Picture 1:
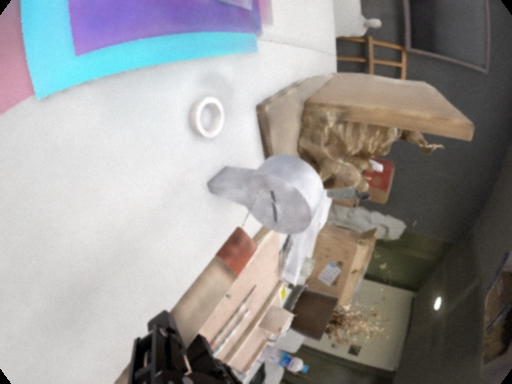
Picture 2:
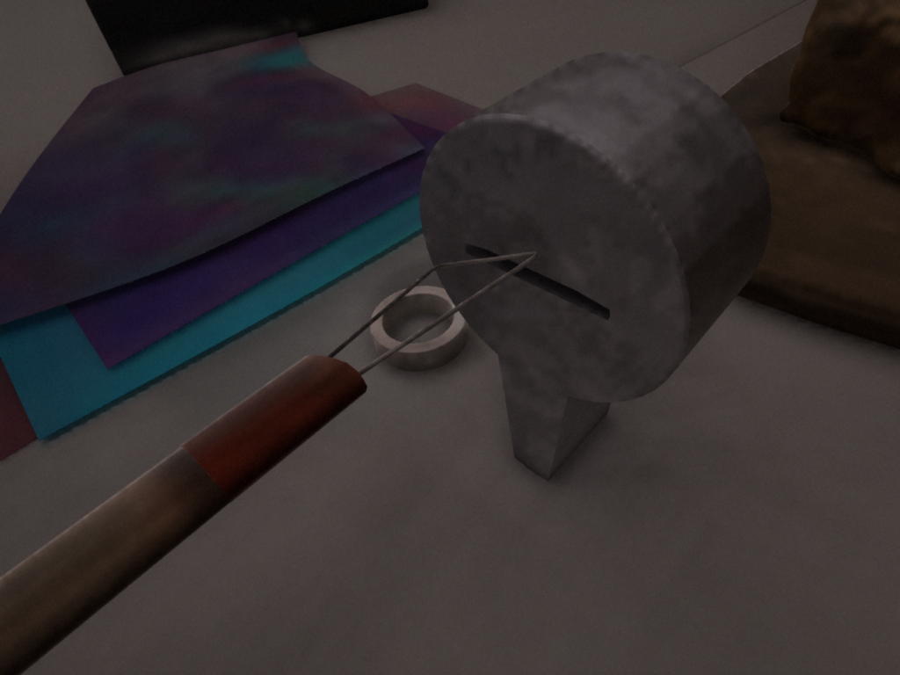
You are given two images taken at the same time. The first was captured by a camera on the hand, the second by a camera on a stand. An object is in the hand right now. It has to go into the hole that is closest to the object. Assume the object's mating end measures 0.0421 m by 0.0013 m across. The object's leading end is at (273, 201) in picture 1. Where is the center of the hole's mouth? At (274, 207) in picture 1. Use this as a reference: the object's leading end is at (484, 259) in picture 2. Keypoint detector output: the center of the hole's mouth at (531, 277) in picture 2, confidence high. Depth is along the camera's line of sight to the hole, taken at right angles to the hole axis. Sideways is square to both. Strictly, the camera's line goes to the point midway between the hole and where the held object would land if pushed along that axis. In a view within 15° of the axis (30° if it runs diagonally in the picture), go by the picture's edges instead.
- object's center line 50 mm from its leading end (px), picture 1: (247, 239)
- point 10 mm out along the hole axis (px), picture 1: (269, 214)
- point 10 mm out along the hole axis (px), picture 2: (506, 298)
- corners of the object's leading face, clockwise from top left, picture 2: (438, 263), (540, 249), (542, 253), (439, 266)
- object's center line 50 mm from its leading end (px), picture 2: (334, 375)
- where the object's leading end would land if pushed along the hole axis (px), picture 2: (493, 251)
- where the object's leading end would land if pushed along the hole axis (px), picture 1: (275, 199)
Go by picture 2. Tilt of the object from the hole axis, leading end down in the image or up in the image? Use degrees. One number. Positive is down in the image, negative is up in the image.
0
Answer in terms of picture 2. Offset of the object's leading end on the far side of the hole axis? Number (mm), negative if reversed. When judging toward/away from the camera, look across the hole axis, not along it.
5.8
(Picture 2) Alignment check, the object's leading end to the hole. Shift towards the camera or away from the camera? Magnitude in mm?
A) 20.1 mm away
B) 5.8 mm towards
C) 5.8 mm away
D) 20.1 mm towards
B
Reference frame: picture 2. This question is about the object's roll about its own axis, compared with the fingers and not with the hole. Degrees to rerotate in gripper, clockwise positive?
+7°
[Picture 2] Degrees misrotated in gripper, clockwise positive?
-7°
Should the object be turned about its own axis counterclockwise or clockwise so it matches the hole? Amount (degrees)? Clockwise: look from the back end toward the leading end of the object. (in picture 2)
clockwise, 29 degrees
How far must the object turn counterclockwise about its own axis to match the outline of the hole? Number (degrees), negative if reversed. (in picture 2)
-29
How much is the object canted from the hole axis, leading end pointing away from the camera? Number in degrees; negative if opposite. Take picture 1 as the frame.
-1
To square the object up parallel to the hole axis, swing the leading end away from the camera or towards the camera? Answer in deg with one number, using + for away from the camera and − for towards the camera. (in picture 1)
1
